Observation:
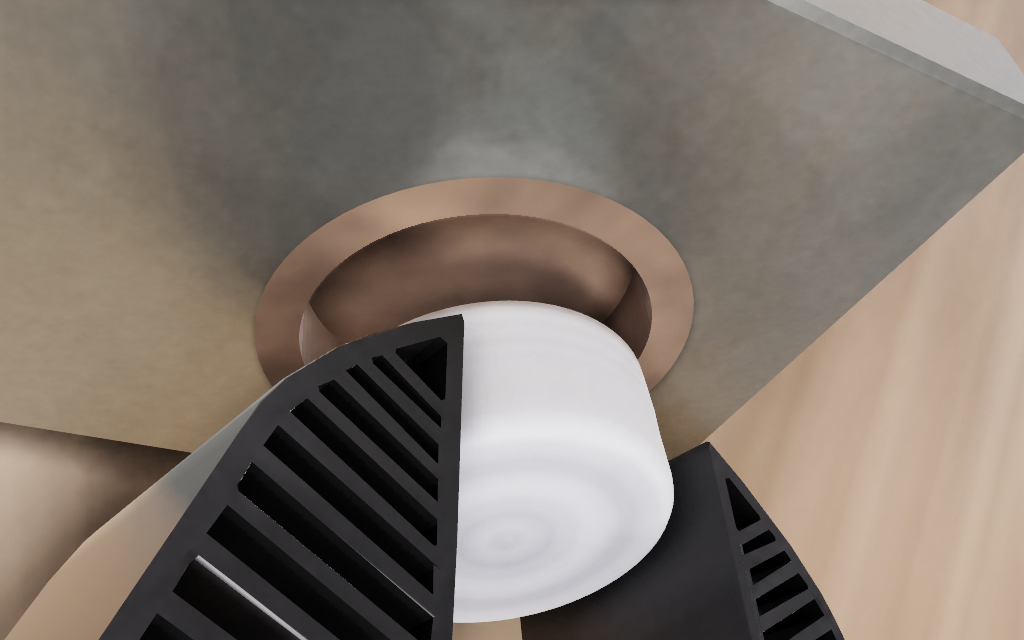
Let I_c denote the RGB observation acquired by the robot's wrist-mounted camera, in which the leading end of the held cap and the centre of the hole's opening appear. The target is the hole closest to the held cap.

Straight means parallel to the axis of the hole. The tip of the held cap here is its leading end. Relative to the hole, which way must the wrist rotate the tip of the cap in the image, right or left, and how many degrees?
Right, 3 degrees
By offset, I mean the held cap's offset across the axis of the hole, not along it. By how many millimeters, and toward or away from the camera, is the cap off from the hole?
8 mm away from the camera.
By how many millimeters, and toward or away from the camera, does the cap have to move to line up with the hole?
8 mm toward the camera.
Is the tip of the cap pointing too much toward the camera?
No
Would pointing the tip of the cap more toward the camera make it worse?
No
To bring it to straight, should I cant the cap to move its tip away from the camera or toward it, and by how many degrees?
Tip toward the camera, 5°
